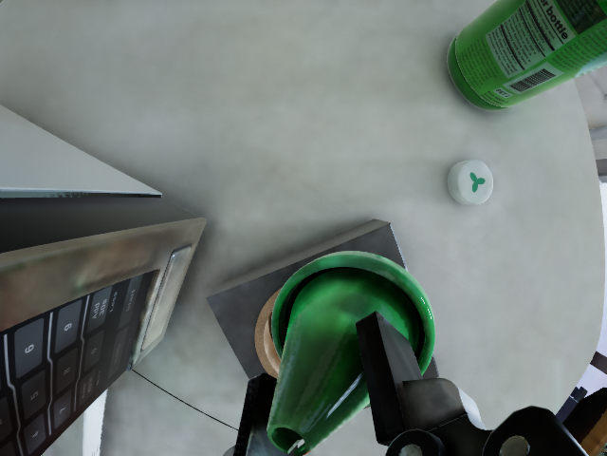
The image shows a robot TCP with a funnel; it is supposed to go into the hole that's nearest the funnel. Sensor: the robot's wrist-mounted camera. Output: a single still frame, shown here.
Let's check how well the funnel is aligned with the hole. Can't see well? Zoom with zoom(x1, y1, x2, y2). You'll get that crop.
zoom(190, 106, 540, 456)
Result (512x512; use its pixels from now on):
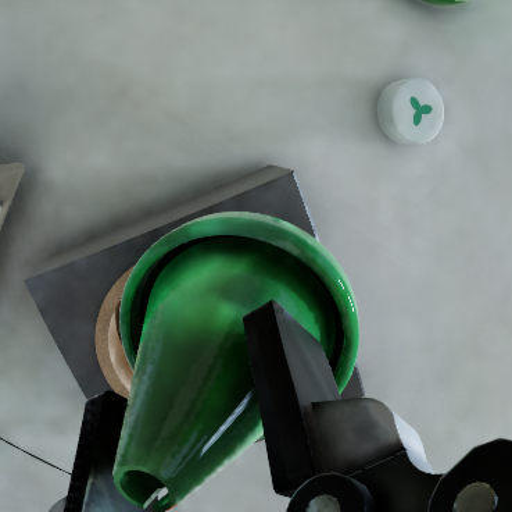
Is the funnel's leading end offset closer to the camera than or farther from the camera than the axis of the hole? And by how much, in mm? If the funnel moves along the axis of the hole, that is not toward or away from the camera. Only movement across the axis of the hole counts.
20.1 mm closer
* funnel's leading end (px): [239, 327]
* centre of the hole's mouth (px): [199, 344]
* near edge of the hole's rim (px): [177, 259]
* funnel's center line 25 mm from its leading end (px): [217, 368]
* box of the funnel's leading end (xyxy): [132, 211, 358, 421]
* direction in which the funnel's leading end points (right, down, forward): [0.37, -0.10, 0.93]
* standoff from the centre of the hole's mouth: 35.3 mm
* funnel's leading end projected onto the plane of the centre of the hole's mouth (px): [224, 288]
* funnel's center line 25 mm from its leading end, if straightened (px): [254, 368]
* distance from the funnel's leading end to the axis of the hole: 24.6 mm
